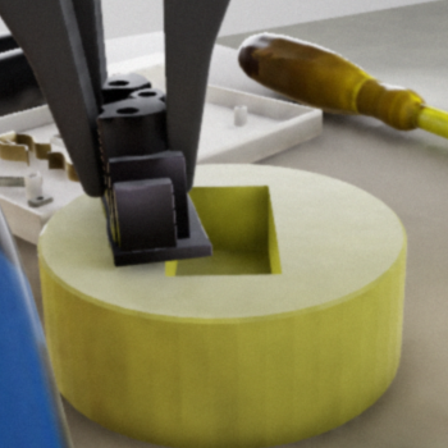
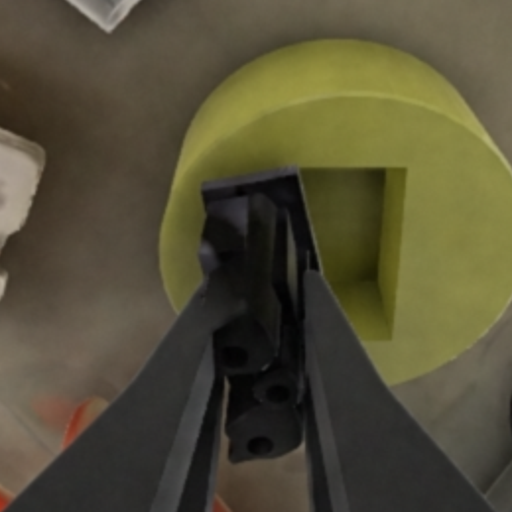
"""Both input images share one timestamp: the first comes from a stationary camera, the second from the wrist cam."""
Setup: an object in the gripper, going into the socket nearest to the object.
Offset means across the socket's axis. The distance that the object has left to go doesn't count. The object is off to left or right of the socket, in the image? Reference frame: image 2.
Left
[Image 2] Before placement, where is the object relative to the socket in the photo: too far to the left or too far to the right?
It's too far to the left.
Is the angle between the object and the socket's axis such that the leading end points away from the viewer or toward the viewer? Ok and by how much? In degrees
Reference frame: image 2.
toward, 1°
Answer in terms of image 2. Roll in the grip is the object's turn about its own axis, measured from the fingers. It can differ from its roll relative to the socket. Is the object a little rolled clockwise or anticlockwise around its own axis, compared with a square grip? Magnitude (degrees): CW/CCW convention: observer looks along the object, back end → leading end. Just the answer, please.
anticlockwise, 12°
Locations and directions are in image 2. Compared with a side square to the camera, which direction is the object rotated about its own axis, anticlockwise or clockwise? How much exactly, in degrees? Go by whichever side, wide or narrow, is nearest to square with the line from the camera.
anticlockwise, 11°
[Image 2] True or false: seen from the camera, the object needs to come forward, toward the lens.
False
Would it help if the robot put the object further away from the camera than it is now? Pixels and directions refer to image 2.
Yes
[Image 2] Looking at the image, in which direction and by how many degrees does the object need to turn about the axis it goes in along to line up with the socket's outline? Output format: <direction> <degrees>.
clockwise 12
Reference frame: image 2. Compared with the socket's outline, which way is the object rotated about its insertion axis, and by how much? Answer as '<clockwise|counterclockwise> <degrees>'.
counterclockwise 12
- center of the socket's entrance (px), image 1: (222, 225)
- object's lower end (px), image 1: (149, 218)
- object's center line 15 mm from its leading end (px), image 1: (146, 150)
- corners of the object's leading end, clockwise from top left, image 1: (97, 186), (178, 178), (212, 256), (112, 268)
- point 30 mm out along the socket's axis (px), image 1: (219, 83)
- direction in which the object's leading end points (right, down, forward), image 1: [0.01, 0.94, 0.33]
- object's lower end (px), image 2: (270, 257)
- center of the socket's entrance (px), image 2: (345, 259)
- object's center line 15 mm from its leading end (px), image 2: (271, 323)
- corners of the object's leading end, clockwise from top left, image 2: (198, 181), (298, 162), (334, 324), (246, 340)
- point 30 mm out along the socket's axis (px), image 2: (373, 411)
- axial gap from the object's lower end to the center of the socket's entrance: 1.1 mm
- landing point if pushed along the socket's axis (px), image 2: (270, 253)
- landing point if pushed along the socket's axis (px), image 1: (149, 223)
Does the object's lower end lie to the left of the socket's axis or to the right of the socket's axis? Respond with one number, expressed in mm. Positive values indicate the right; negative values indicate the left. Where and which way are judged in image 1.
-14.9
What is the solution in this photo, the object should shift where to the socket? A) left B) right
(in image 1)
B
